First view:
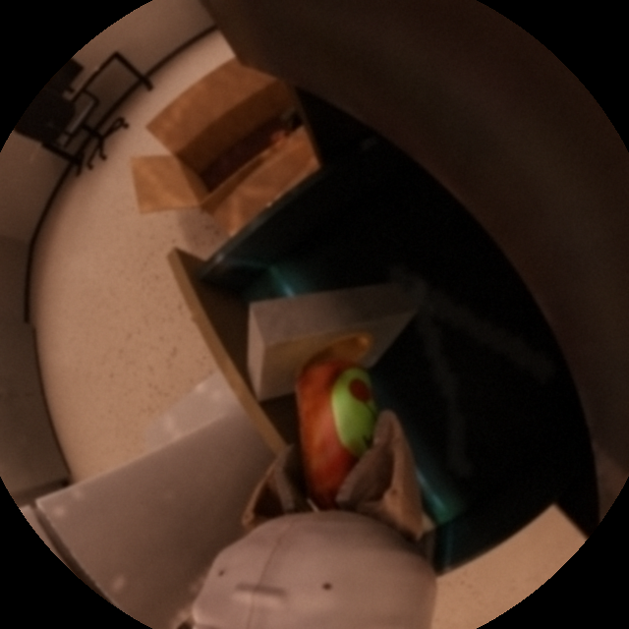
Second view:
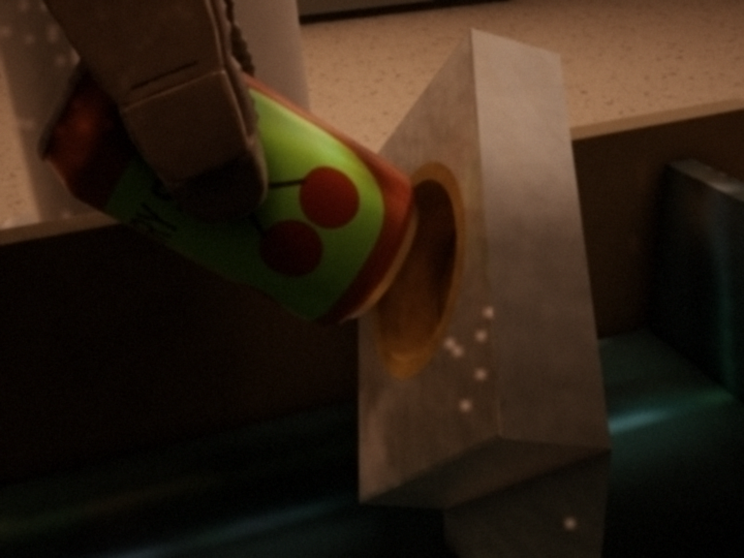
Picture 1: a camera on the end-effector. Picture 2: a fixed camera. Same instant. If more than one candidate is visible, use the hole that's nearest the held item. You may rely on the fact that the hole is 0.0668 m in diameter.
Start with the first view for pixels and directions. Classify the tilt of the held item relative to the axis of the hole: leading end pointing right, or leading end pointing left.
Right
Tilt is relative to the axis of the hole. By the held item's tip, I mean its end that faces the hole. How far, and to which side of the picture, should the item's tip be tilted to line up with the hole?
13° to the left
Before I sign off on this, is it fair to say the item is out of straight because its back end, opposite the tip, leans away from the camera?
No
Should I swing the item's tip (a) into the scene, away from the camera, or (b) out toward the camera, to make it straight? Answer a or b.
b
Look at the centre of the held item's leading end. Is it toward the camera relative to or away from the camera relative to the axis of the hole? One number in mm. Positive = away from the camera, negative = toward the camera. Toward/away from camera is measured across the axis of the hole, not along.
5.2
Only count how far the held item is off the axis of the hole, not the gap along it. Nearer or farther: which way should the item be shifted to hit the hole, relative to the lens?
Nearer
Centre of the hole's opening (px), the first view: [335, 359]
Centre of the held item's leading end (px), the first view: [330, 373]
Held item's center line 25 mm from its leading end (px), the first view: [335, 397]
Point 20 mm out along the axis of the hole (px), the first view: [345, 377]
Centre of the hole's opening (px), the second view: [413, 269]
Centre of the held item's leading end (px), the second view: [381, 260]
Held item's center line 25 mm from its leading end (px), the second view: [324, 228]
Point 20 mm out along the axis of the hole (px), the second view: [362, 261]
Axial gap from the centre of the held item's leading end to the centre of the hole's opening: 8.5 mm
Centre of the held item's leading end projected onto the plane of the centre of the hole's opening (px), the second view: [402, 264]
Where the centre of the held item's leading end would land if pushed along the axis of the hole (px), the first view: [326, 365]
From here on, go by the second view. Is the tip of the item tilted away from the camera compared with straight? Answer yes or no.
no
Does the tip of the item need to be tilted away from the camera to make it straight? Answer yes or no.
yes
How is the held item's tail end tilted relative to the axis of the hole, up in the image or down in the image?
Up
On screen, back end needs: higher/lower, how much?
Lower, 19°
